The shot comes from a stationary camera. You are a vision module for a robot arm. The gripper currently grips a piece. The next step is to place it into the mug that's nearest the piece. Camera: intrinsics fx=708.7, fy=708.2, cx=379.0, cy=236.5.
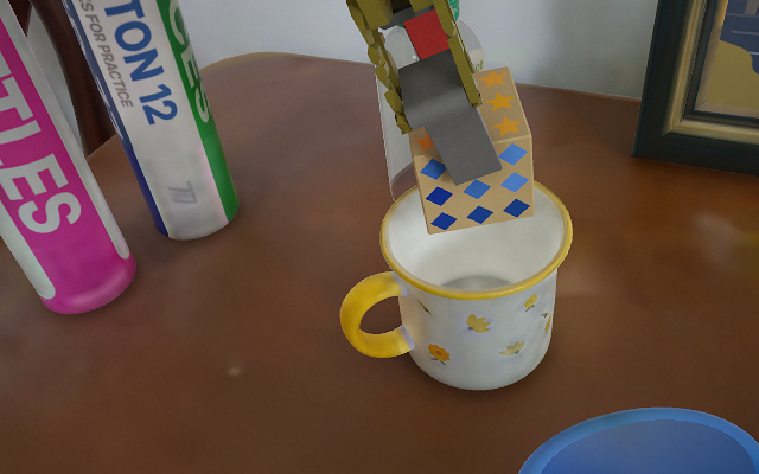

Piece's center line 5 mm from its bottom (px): (472, 182)
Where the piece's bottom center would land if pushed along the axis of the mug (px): (473, 208)
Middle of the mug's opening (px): (474, 225)
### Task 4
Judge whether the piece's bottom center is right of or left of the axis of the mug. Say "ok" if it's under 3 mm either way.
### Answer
ok
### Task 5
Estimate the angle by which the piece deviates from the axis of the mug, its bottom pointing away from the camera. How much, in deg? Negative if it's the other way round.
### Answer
7
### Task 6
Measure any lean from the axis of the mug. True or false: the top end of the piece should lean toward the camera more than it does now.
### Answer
False
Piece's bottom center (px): (472, 189)
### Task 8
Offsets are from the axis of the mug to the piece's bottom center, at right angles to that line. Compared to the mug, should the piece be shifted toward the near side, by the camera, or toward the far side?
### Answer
Toward the near side, 14 mm.
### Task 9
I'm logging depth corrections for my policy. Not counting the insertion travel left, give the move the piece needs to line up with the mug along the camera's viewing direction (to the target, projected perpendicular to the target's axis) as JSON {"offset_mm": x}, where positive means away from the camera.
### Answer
{"offset_mm": -14}
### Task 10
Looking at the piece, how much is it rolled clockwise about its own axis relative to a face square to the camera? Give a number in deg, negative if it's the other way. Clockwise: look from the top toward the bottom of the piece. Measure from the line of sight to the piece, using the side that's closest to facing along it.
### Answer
-4
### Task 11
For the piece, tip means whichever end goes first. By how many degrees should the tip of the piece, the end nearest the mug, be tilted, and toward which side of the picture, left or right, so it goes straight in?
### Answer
4° to the left
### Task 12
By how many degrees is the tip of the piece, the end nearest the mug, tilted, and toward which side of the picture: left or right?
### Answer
4° to the right
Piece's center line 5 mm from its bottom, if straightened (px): (472, 182)
